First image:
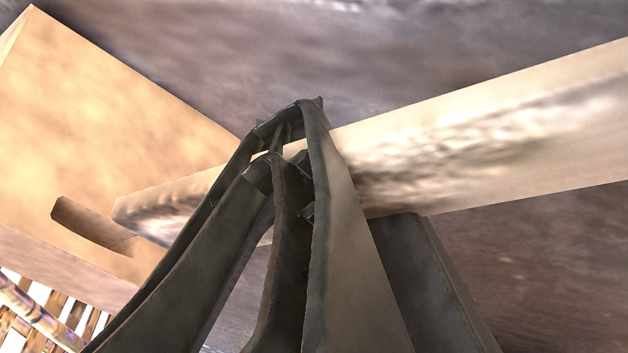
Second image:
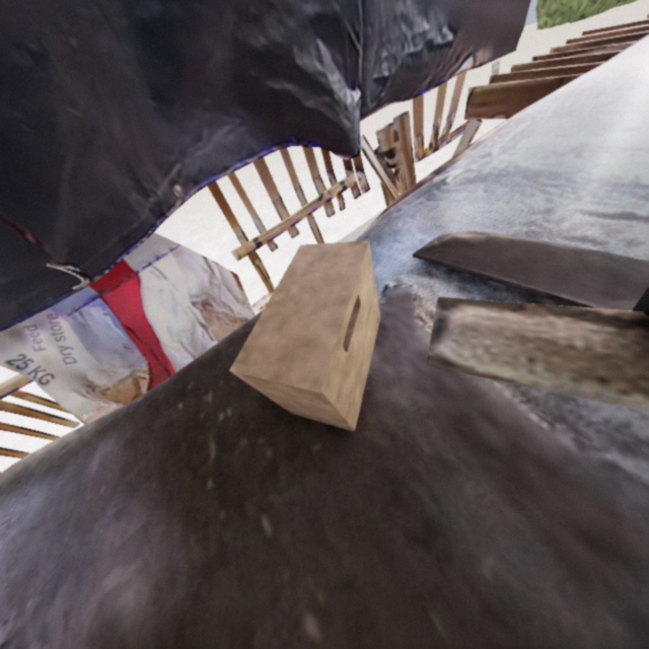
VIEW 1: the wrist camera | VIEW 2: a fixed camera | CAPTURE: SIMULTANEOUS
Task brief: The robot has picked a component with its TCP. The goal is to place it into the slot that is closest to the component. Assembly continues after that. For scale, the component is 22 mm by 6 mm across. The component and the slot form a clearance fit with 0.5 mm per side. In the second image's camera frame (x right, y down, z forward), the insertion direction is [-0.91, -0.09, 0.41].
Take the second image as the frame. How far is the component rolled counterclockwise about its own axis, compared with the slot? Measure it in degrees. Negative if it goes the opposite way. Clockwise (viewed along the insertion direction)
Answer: 3
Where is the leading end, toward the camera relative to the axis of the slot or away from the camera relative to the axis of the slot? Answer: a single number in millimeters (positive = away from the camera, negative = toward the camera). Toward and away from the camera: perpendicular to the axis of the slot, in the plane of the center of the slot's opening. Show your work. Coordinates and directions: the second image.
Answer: The second image: leading end at [432, 329], slot at [352, 322]
The first image: leading end at [156, 229], slot at [97, 228]
Let g be the gap along the axis, d the offset away from the second image's camera, and s the offset downward in the second image
s ≈ 0.0 mm
In the second image it looks 23.6 mm out along the axis: 0.96 g + 0.29 d = 23.6
In the first image it looks 4.8 mm across the axis (down is positive): -0.98 d + 0.22 s = 4.8
Solving: g = 26.1 mm, d = -4.9 mm
Answer: -4.9
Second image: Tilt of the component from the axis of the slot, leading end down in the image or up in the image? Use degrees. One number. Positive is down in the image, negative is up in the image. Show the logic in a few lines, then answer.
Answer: Leading end at [432, 329]
30 mm back along its center line: [573, 348]
If it were straight, that would be at [570, 341]
The difference has a component of 6.2 px down in the image
At about 4.21 px/mm, that's 6.2 / 4.21 = 1.5 mm
Its rear end leans asin(1.5 / 30) = 3° that way, so its leading end points up in the image
Answer: -3
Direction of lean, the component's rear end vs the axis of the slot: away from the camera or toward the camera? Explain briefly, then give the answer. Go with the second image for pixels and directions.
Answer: Leading end at [432, 329]
30 mm back along its center line: [573, 348]
If it were straight, that would be at [570, 341]
The difference has a component of 4.1 px toward the camera
At about 2.6 px/mm, that's 4.1 / 2.6 = 1.6 mm
Its rear end leans asin(1.6 / 30) = 3° that way, so its leading end points away from the camera
Answer: toward
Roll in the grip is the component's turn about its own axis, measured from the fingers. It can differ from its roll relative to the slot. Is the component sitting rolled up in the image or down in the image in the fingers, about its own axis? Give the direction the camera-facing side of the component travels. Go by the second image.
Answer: down
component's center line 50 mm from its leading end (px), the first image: [324, 188]
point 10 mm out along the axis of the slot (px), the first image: [116, 220]
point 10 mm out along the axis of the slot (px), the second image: [380, 324]
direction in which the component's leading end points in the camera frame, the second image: [-0.88, -0.14, 0.45]
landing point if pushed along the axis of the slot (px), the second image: [348, 321]
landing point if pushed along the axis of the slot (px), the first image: [101, 249]
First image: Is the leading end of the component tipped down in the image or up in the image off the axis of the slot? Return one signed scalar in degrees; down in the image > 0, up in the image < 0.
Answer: -4
